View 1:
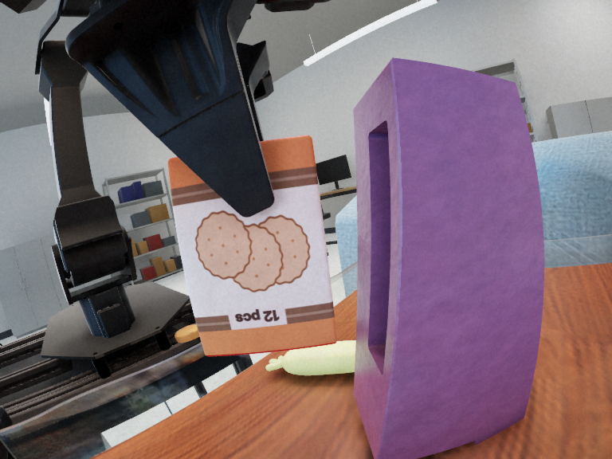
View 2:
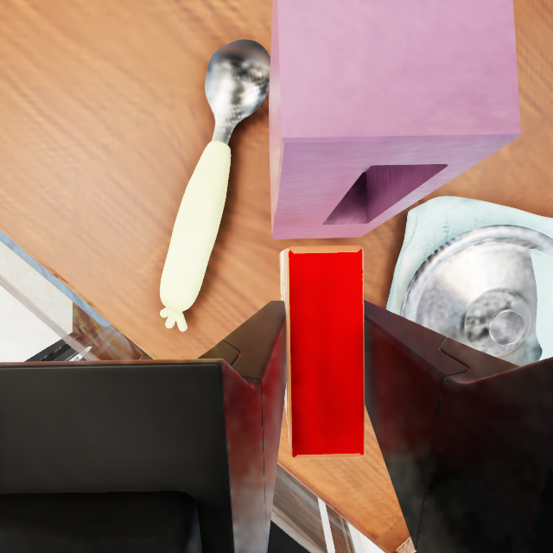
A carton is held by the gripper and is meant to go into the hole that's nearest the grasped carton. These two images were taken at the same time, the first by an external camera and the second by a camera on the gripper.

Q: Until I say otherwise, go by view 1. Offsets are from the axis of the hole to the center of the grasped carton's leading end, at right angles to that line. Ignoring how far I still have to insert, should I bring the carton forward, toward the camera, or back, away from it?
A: I should bring it forward.
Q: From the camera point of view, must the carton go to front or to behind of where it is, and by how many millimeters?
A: To front, 18 mm
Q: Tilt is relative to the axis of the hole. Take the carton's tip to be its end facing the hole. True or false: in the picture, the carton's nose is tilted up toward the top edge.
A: True
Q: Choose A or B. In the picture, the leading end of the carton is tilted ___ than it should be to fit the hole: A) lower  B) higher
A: B
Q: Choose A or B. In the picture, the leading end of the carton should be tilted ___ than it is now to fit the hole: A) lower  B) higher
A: A
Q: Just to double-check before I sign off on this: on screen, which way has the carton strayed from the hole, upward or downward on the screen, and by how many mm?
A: Upward, 5 mm
